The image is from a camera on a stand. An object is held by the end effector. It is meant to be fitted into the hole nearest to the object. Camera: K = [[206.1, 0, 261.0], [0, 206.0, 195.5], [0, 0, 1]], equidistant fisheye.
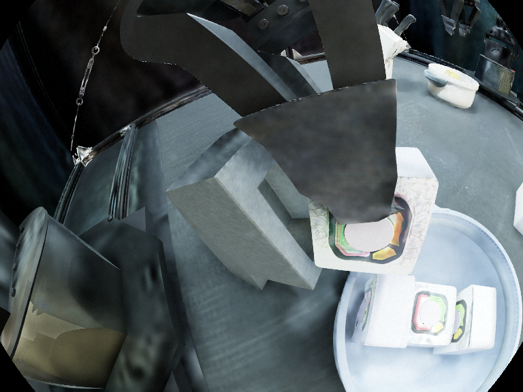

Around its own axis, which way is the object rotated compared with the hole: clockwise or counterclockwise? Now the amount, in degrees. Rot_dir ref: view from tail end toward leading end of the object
11.7° clockwise
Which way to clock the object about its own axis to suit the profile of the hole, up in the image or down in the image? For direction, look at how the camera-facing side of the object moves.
Down
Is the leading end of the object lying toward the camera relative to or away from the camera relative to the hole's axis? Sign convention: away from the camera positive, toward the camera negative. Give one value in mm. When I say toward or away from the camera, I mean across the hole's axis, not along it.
0.9
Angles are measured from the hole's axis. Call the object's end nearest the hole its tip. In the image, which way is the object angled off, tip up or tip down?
Tip up
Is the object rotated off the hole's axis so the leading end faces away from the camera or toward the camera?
Toward
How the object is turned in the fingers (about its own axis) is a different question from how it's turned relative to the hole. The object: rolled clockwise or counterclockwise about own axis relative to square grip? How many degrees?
10.3° counterclockwise
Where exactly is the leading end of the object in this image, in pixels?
[318, 209]
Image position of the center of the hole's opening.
[302, 206]
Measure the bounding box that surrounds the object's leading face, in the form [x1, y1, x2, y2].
[303, 147, 326, 266]
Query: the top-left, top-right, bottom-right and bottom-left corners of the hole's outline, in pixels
[288, 143], [330, 216], [312, 262], [256, 188]
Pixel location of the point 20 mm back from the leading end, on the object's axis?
[373, 212]
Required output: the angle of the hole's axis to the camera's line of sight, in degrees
56.0
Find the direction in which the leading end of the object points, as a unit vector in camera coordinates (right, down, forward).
[-0.88, -0.03, 0.48]
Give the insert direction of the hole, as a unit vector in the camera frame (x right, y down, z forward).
[-0.70, 0.08, 0.71]
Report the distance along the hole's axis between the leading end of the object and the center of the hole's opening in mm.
6.4 mm
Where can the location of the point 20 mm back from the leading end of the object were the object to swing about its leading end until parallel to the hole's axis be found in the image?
[371, 206]
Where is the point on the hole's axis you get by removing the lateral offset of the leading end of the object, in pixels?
[317, 205]
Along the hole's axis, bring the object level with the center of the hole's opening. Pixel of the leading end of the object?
[303, 209]
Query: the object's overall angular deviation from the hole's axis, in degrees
17.9
